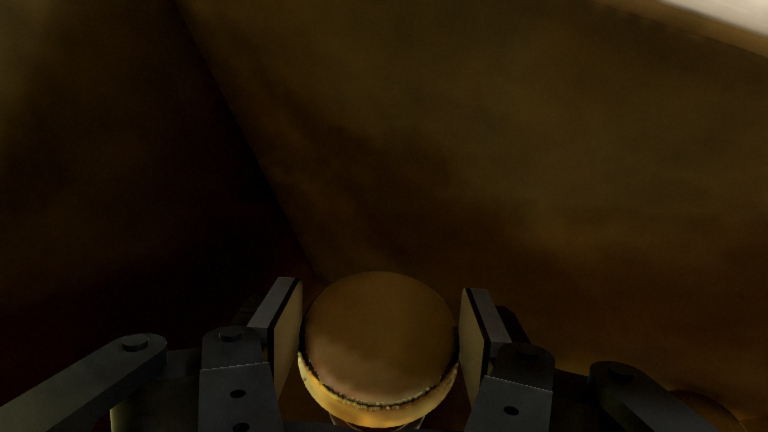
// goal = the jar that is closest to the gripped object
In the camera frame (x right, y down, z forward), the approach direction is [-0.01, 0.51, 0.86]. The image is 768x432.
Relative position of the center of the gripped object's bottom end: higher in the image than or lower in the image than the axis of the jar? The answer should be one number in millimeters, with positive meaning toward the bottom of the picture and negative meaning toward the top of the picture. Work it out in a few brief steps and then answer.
Lower end at [378, 349], jar at [377, 378]
Gap along the axis ≈ 70.3 mm
Pushed straight on, it lands at [378, 394]
Its miss has a component of 16.0 px toward the bottom of the picture
Scale that way ≈ 2.33 px/mm
Offset = 16.0 / 2.33 = 6.9 mm
Answer: 6.9
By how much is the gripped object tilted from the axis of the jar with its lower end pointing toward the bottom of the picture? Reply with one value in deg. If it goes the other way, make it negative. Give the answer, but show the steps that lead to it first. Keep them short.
Lower end at [378, 349]
10 mm back along its center line: [379, 332]
If it were straight, that would be at [378, 340]
The difference has a component of 8.6 px toward the top of the picture
At about 3.21 px/mm, that's 8.6 / 3.21 = 2.7 mm
Its top leans asin(2.7 / 10) = 16° that way, so its lower end points toward the bottom of the picture
Answer: 16
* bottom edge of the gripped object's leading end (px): [378, 429]
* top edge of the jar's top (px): [377, 330]
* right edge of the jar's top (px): [426, 378]
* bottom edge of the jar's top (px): [377, 431]
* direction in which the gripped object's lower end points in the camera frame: [-0.04, 0.72, 0.69]
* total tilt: 16 degrees
